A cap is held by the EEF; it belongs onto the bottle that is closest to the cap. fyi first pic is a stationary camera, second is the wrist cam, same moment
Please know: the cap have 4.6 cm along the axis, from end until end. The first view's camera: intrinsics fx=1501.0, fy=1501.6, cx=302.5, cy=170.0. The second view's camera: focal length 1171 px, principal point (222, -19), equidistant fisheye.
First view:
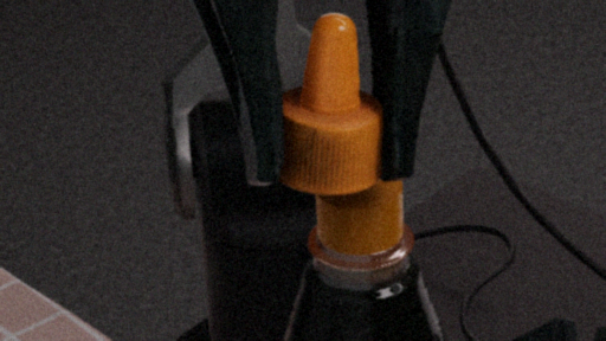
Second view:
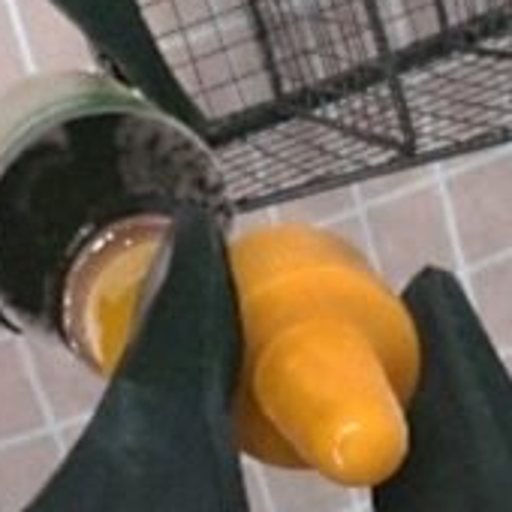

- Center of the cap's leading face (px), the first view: (325, 169)
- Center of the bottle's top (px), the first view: (358, 185)
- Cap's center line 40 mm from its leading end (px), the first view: (334, 36)
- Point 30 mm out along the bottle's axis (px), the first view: (356, 94)
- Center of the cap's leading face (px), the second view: (285, 326)
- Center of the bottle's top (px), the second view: (180, 342)
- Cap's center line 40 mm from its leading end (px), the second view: (352, 436)
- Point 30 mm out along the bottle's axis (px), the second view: (231, 413)
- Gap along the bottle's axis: 12 mm
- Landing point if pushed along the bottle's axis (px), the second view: (261, 303)
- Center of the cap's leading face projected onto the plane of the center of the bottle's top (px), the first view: (327, 206)
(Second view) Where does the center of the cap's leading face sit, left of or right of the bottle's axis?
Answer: Right
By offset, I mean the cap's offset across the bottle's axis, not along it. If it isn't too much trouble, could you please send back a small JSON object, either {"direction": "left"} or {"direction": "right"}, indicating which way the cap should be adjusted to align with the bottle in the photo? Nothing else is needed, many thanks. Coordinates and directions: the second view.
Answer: {"direction": "left"}
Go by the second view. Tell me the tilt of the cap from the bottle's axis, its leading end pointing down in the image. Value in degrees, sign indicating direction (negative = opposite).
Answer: -1
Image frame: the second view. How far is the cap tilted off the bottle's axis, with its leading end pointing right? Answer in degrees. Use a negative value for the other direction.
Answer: 6
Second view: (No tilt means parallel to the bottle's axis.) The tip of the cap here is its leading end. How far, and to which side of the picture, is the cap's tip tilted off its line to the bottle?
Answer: 6° to the right
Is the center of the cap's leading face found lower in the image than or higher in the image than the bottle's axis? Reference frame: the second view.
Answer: Higher
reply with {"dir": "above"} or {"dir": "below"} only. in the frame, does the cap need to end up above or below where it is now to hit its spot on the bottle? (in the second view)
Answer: {"dir": "below"}
